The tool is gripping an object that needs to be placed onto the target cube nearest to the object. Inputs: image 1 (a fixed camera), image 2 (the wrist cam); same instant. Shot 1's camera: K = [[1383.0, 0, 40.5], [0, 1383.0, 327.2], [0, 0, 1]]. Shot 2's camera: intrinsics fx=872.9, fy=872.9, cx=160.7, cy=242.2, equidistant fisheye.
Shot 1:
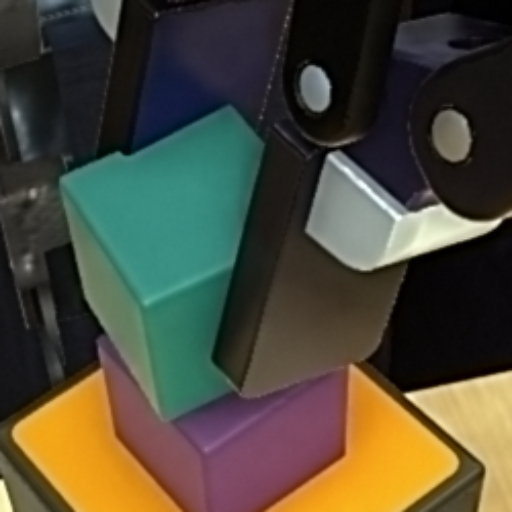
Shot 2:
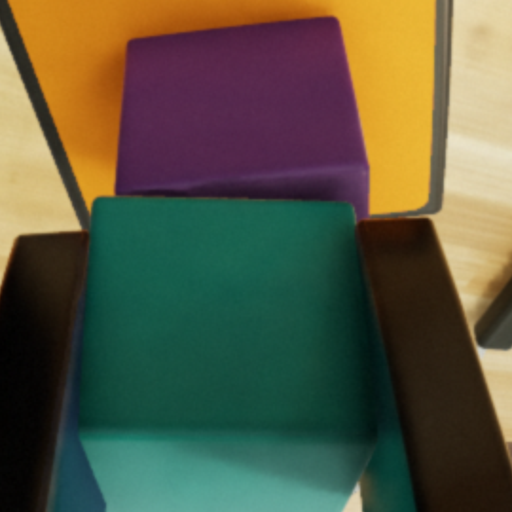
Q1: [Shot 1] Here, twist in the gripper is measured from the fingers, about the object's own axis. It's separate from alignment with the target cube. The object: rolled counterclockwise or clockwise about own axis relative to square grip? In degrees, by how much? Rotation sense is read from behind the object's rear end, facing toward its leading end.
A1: 5° clockwise
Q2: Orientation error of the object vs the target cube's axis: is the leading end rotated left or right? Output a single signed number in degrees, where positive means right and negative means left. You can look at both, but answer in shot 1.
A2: 1
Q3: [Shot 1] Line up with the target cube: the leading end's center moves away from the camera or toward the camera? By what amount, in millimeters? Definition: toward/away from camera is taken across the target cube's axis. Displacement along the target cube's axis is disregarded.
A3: 3 mm toward
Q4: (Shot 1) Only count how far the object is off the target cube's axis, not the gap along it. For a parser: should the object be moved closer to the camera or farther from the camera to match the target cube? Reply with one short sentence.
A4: It should be moved closer to the camera.
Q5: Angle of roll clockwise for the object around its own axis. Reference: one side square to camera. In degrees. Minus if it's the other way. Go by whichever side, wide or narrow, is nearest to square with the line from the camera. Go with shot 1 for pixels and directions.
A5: -22
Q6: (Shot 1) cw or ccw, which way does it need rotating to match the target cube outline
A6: ccw
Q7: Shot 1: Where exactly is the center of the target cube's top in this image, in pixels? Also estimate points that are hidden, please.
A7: (220, 345)
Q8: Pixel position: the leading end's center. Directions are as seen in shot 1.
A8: (204, 322)
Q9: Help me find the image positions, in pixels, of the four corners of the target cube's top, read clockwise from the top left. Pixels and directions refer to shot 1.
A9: (92, 336), (235, 246), (355, 354), (203, 454)
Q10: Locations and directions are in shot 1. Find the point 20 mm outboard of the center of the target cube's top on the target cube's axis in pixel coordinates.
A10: (213, 248)
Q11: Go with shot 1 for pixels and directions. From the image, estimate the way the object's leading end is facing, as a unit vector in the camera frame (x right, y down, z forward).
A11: [0.17, 0.61, 0.77]
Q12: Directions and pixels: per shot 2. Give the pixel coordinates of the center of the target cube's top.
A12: (252, 260)
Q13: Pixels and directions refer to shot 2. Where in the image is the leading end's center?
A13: (217, 272)
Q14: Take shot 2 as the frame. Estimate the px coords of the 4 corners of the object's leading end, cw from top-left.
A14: (91, 191), (355, 197), (318, 336), (105, 332)
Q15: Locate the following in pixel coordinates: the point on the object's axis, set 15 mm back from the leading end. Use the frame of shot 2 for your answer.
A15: (218, 398)
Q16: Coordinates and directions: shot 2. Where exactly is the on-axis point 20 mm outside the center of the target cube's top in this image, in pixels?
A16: (260, 428)
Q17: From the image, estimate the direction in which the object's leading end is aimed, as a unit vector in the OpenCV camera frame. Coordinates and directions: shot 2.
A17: [0.03, -0.79, 0.61]
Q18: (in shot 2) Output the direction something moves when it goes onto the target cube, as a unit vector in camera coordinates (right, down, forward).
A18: [0.02, -0.77, 0.63]
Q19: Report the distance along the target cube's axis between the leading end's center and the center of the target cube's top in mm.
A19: 1 mm
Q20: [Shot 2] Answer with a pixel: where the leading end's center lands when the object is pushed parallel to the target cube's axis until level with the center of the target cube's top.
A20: (217, 262)
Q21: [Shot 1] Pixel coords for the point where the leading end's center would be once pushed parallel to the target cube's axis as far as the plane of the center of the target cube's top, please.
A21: (204, 328)
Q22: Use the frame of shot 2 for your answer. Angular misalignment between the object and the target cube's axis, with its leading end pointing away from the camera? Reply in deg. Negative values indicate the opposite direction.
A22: -1
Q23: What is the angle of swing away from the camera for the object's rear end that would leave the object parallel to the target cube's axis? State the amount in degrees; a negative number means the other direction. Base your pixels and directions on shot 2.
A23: -1
